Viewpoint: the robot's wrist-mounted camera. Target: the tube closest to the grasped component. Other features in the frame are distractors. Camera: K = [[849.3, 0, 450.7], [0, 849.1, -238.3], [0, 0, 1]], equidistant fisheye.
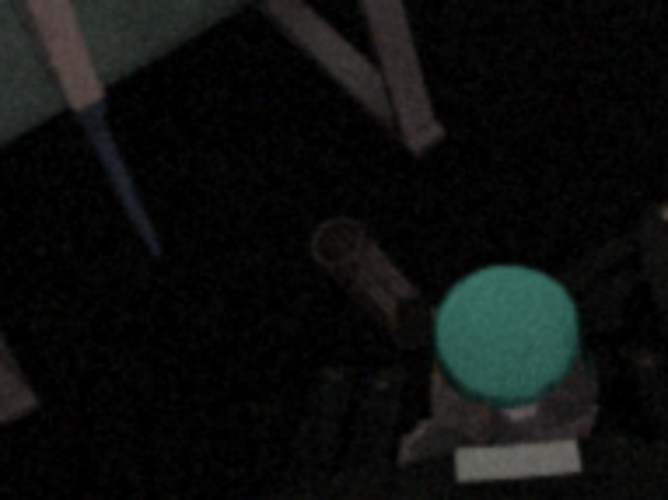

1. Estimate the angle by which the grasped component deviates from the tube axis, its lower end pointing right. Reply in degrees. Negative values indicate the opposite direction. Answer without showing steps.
-1

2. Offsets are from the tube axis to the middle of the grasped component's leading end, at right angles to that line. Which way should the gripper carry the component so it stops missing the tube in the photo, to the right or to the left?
It should carry it to the right.

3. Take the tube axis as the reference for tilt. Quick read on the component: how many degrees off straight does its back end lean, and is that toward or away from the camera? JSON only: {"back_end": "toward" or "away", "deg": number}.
{"back_end": "toward", "deg": 10}

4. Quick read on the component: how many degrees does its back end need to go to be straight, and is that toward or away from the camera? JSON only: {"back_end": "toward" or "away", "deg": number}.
{"back_end": "away", "deg": 10}

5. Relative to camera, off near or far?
Far

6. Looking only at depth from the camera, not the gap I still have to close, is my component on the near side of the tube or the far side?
It's on the far side.

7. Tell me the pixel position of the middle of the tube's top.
(546, 383)

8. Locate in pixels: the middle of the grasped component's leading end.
(505, 341)

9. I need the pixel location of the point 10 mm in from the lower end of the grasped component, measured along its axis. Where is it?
(506, 334)

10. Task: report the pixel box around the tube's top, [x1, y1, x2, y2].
[490, 335, 601, 432]

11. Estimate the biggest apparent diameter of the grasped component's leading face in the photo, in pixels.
146

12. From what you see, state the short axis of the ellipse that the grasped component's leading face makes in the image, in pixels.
132

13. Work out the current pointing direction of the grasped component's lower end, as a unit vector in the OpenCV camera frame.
[0.03, 0.76, 0.65]

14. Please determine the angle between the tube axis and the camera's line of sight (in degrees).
18

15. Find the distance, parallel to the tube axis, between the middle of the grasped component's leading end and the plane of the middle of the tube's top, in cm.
Unclear at this size: probably 1.60 to 4.00 cm. A closer look would help.

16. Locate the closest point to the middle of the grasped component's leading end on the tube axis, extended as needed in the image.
(552, 357)

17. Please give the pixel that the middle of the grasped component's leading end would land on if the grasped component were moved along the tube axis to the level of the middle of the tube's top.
(503, 368)
